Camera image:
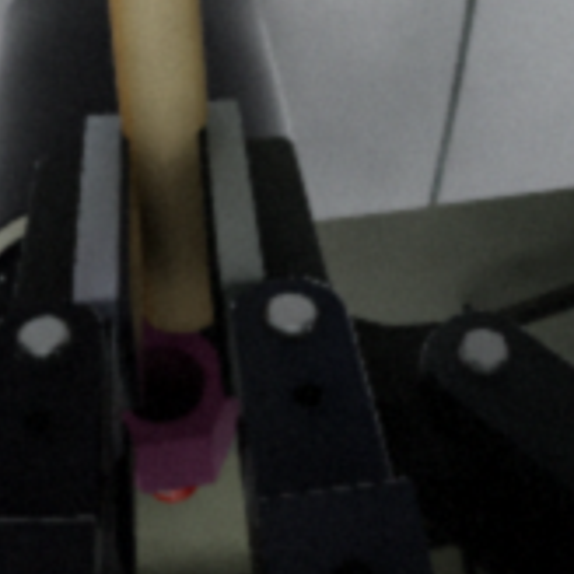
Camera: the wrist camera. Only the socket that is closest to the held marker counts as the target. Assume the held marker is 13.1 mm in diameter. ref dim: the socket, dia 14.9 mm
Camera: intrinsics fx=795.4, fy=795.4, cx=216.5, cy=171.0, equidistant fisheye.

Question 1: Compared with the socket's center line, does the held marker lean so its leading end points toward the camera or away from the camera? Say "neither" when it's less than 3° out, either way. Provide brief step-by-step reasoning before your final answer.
If it were straight, the held marker would be seen about 35° from end-on
It's seen about 48° from end-on
Its tail end leans 48 - 35 = 13° away from the camera, so its leading end points toward the camera
Answer: Toward

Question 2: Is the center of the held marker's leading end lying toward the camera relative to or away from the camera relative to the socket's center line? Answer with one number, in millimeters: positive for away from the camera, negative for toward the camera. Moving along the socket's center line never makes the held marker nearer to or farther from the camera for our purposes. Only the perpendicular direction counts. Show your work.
Leading end at x=182, y=304, socket at x=160, y=383
Gap along the axis ≈ 11.5 mm
Pushed straight in, it lands at x=186, y=342
Its miss has a component of 36.4 px away from the camera
Scale that way ≈ 4.98 px/mm
Offset = 36.4 / 4.98 = 7.3 mm
Answer: 7.3
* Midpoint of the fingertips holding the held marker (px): x=169, y=157
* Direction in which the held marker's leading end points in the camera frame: [0.05, 0.84, 0.54]
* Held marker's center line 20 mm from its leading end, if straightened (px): x=173, y=224
